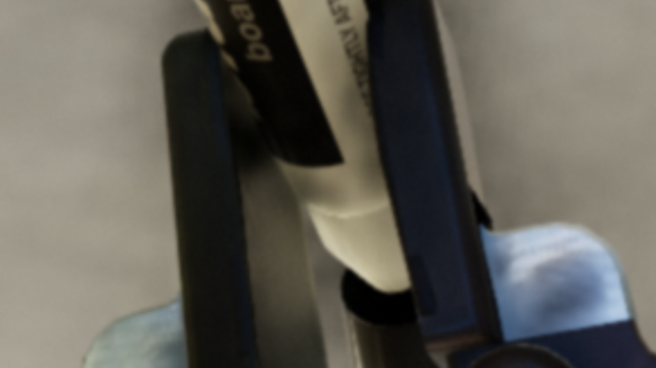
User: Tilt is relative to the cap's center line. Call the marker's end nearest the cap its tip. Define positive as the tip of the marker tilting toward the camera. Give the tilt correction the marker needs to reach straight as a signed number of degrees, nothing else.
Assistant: 2

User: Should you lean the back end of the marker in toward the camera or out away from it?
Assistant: away

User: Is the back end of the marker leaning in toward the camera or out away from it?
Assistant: toward

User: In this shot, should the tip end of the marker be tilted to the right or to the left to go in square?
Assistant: It should be tilted to the left.

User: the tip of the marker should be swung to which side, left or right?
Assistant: left

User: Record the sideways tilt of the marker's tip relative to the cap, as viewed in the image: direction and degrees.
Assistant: Right, 5°
